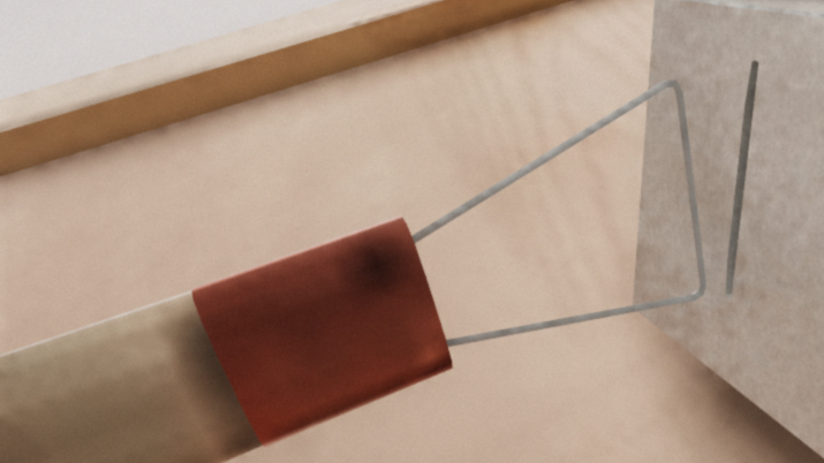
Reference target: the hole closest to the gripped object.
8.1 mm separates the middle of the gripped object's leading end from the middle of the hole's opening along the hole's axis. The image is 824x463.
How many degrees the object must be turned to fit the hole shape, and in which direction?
3° counterclockwise

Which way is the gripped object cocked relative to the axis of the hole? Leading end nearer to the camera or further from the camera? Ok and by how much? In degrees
Nearer, 6 deg

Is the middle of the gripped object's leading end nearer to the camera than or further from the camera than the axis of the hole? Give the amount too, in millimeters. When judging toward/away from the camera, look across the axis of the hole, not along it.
Further, 1.6 mm

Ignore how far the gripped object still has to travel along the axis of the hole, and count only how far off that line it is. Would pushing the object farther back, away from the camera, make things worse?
Yes

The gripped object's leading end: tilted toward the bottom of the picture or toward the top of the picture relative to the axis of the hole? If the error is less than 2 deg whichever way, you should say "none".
Up

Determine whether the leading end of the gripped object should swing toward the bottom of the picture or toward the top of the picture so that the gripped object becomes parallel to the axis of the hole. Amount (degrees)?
Down, 14 deg

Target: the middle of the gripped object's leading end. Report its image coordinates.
(695, 192)

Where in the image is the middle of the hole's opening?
(740, 184)

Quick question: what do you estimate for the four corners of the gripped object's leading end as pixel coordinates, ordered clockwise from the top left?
(680, 78), (684, 80), (709, 292), (705, 289)

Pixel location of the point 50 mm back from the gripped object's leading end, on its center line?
(418, 297)

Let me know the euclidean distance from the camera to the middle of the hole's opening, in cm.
14.7 cm

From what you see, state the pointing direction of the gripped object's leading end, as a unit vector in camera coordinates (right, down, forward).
[0.89, -0.35, 0.30]

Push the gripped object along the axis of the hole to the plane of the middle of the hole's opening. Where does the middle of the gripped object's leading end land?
(735, 189)
